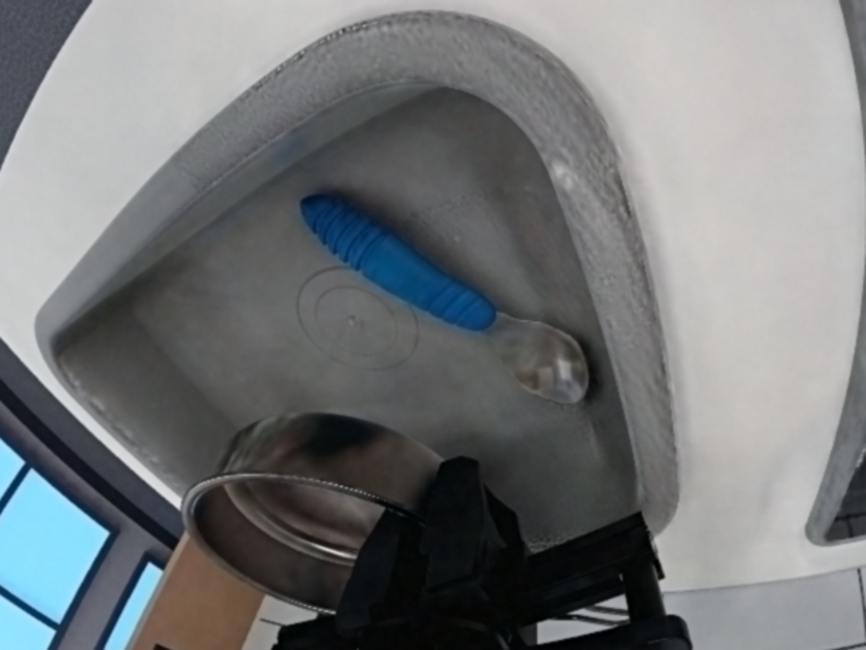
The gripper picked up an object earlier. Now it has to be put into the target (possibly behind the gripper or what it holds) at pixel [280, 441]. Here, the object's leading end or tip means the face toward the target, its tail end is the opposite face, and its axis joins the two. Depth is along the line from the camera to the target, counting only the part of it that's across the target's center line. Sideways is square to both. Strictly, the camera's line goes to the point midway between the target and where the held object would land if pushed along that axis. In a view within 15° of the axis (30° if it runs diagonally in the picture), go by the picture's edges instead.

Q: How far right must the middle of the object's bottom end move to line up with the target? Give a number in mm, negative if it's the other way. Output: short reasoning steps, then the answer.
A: Leading end at (346, 495), target at (280, 441)
Gap along the axis ≈ 6.7 mm
Pushed straight in, it lands at (353, 479)
Its miss has a component of 82.0 px right
Scale that way ≈ 2.85 px/mm
Offset = 82.0 / 2.85 = 28.8 mm
Final answer: -28.8
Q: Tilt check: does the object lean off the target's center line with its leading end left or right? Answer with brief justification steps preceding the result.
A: Leading end at (346, 495)
30 mm back along its center line: (325, 572)
If it were straight, that would be at (315, 571)
The difference has a component of 8.6 px right
At about 3.16 px/mm, that's 8.6 / 3.16 = 2.7 mm
Its tail end leans asin(2.7 / 30) = 5° that way, so its leading end points left
Final answer: left
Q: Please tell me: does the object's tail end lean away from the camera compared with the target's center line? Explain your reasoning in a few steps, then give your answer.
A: If it were straight, the object would be seen about 64° from end-on
It's seen about 58° from end-on
Its tail end leans 64 - 58 = 6° towards the camera, so its leading end points away from the camera
Final answer: no
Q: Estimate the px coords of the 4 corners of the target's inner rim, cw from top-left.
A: (33, 351), (485, 15), (655, 548), (242, 542)
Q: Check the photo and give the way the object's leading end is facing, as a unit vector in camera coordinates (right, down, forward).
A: [0.16, -0.70, 0.69]
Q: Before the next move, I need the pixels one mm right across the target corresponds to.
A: 2.8
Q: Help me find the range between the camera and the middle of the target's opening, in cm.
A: 16.4 cm
